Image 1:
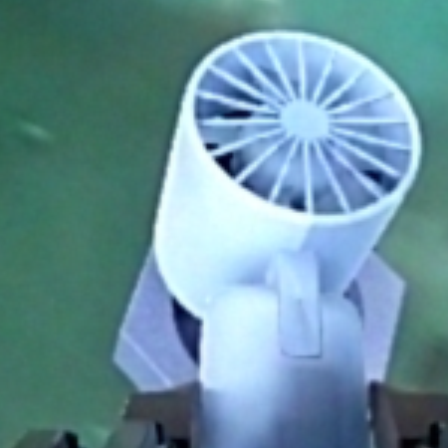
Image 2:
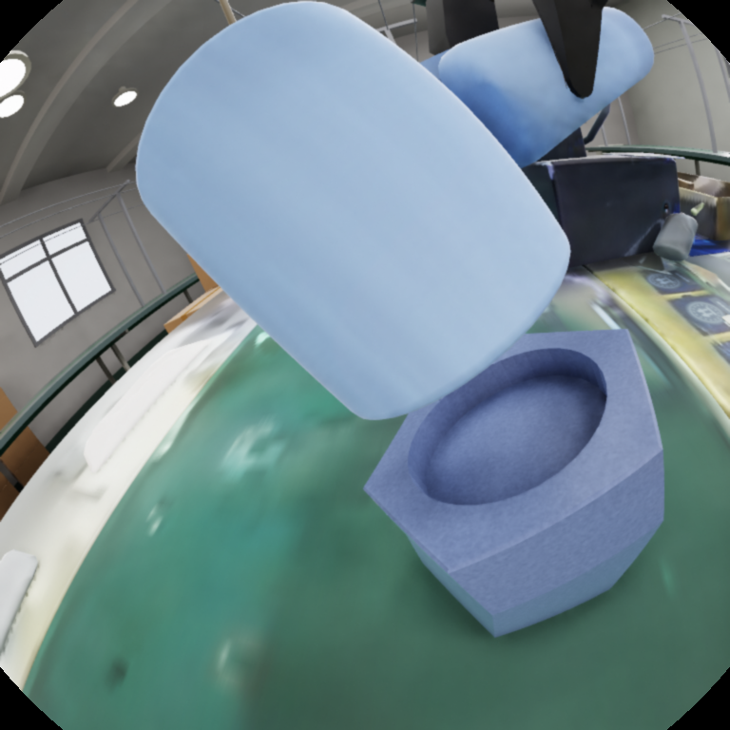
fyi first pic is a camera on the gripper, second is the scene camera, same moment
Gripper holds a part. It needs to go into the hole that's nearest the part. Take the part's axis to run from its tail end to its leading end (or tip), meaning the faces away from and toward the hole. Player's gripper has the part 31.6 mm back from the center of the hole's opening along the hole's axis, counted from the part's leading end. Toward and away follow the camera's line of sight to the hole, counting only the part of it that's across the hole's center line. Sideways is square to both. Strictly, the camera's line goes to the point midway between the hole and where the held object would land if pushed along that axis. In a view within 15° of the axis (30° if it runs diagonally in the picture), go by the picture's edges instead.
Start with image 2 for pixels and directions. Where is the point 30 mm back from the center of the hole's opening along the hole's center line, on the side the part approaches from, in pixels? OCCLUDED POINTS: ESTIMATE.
[444, 315]
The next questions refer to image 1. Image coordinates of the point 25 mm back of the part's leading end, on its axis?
[274, 197]
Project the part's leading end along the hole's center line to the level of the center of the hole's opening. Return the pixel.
[231, 295]
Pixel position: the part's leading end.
[252, 251]
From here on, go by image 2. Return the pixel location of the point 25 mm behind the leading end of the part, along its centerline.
[364, 217]
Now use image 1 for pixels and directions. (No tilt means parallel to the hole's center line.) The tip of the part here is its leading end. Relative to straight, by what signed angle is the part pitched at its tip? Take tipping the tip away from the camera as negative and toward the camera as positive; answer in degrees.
+8°
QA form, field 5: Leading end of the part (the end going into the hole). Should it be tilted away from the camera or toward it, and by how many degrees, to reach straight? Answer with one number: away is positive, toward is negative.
8°
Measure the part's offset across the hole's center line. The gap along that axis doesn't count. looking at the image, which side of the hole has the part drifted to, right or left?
left
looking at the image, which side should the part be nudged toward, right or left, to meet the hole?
right
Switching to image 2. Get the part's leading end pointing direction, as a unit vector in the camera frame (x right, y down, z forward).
[0.68, 0.70, 0.21]
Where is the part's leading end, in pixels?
[453, 317]
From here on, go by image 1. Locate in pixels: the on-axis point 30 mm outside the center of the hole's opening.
[292, 265]
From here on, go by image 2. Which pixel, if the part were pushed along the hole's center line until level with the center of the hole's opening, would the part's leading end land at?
[518, 434]
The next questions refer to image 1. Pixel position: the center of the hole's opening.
[269, 305]
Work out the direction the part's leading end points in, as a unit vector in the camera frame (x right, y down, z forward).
[-0.23, 0.56, 0.80]
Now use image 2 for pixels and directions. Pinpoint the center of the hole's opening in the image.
[500, 413]
